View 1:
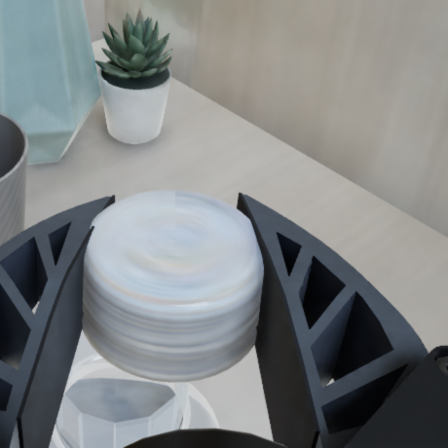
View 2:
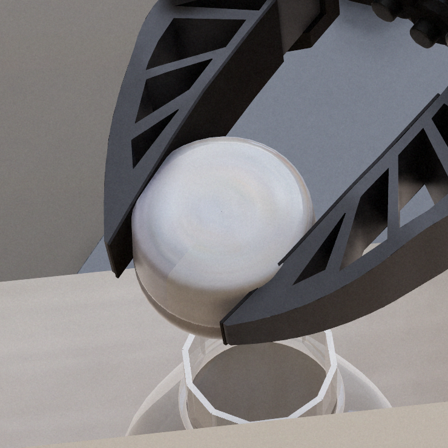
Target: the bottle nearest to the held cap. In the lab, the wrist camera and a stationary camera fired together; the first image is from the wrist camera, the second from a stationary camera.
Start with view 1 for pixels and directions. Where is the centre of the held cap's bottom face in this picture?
(170, 310)
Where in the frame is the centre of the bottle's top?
(120, 365)
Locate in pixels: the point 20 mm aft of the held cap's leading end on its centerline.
(174, 242)
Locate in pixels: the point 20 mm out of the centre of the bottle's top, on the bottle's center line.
(120, 313)
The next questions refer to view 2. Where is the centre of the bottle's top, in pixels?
(259, 357)
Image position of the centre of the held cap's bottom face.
(227, 257)
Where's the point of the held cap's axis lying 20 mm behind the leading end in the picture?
(221, 213)
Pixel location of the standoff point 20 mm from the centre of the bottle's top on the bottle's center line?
(258, 314)
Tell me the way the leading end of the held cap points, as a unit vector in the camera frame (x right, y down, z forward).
[0.06, 0.48, 0.87]
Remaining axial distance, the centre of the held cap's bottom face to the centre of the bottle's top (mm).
27.0 mm
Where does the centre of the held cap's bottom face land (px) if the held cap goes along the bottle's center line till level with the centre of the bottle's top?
(230, 317)
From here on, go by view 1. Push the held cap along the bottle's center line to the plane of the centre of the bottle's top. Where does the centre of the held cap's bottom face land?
(165, 382)
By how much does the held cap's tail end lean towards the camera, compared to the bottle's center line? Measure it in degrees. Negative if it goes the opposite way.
-3.8
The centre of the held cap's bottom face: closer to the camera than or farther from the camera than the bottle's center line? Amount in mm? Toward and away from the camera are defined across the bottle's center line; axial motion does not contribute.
Closer, 4.6 mm
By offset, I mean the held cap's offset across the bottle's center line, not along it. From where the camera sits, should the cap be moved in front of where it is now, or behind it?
behind
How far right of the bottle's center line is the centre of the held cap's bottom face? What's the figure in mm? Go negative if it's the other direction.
11.5
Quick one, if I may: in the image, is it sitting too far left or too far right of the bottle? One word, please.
right
